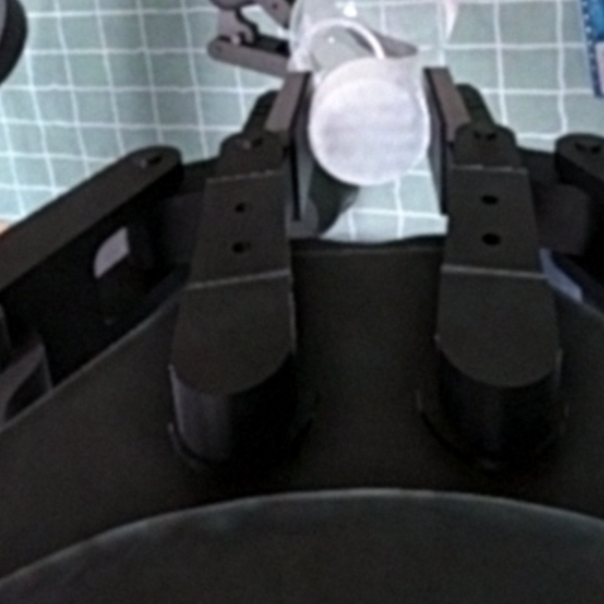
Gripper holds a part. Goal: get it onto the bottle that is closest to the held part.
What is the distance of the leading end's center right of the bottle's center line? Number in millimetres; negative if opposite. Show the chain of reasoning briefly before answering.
Leading end at (368, 107), bottle at (326, 78)
Gap along the axis ≈ 19.4 mm
Pushed straight on, it lands at (384, 81)
Its miss has a component of 58.0 px right
Scale that way ≈ 3.19 px/mm
Offset = 58.0 / 3.19 = 18.2 mm
=> 18.2

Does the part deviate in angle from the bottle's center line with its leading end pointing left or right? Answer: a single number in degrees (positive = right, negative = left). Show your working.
Leading end at (368, 107)
10 mm back along its center line: (369, 127)
If it were straight, that would be at (358, 124)
The difference has a component of 10.1 px right
At about 3.86 px/mm, that's 10.1 / 3.86 = 2.6 mm
Its tail end leans asin(2.6 / 10) = 15° that way, so its leading end points left
=> -15
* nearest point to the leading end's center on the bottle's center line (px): (304, 104)
